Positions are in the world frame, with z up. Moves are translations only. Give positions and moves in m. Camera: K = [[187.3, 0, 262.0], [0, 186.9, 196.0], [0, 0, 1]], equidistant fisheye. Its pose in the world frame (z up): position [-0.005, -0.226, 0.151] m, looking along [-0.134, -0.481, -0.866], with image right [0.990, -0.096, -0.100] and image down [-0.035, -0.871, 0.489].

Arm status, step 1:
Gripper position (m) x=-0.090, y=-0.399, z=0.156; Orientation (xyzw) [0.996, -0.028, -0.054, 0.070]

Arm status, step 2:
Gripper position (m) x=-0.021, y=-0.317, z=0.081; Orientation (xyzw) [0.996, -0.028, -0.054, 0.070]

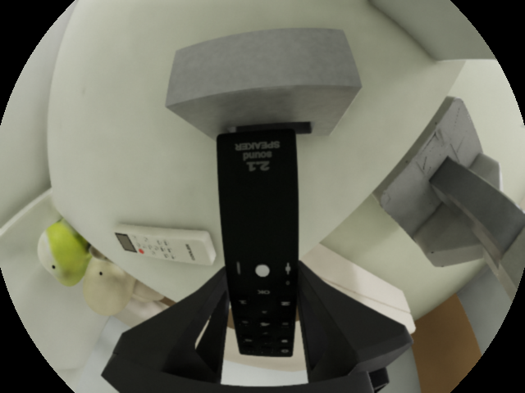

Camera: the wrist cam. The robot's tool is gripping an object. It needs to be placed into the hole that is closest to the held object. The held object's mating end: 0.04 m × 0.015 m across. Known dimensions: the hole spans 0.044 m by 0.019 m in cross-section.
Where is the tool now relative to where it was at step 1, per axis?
x=0.069, y=0.082, z=-0.075

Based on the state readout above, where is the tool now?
x=-0.021, y=-0.317, z=0.081
